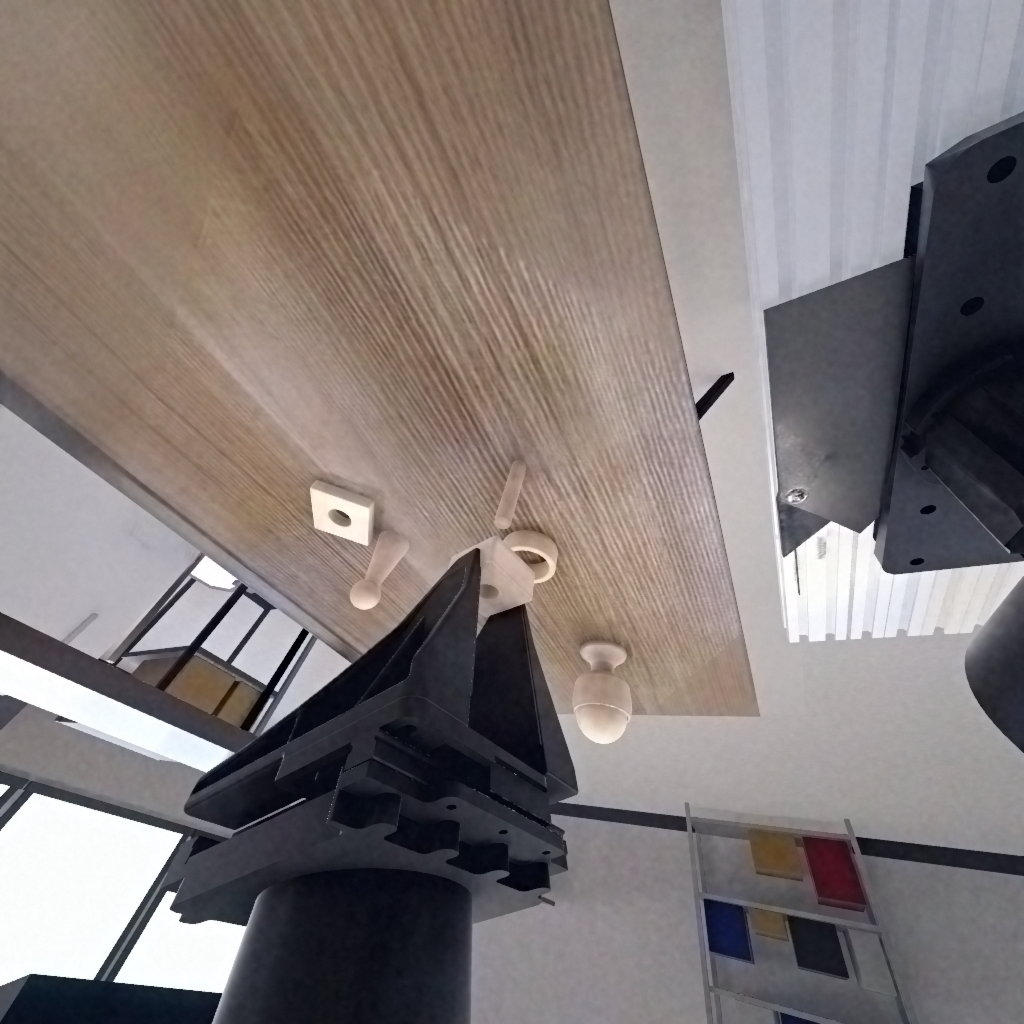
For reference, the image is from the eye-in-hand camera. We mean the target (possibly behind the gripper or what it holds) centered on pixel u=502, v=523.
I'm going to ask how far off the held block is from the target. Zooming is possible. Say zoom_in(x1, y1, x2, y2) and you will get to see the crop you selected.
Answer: zoom_in(430, 500, 560, 630)
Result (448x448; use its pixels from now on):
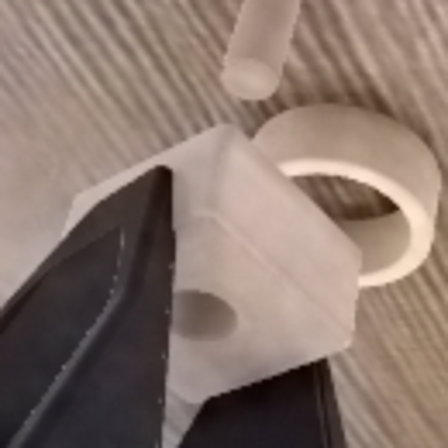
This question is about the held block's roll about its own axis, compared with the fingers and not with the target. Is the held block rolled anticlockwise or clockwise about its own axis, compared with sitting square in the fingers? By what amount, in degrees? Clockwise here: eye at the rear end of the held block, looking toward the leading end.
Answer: 2° anticlockwise
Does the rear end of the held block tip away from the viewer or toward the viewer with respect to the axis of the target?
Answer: toward
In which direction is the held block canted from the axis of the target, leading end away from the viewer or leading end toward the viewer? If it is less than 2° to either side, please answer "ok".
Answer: away
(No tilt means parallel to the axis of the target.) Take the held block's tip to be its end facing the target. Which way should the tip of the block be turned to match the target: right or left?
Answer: Right
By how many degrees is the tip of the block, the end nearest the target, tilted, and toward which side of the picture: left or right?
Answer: 3° to the left
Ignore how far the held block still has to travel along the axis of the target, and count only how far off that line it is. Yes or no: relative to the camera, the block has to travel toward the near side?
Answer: Yes
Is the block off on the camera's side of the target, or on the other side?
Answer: the other side
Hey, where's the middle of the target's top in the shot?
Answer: x=248, y=81
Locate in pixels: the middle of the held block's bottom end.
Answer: x=219, y=225
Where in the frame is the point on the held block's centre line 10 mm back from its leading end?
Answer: x=207, y=283
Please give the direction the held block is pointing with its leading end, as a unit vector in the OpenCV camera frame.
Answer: [0.13, -0.65, 0.75]
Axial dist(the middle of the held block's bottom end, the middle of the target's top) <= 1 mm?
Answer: no
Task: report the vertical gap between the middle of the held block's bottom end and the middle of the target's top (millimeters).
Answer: 25.2
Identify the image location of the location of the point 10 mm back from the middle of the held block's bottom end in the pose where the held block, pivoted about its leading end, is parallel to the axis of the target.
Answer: x=202, y=284
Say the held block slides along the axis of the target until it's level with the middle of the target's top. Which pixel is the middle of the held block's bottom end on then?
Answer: x=256, y=94
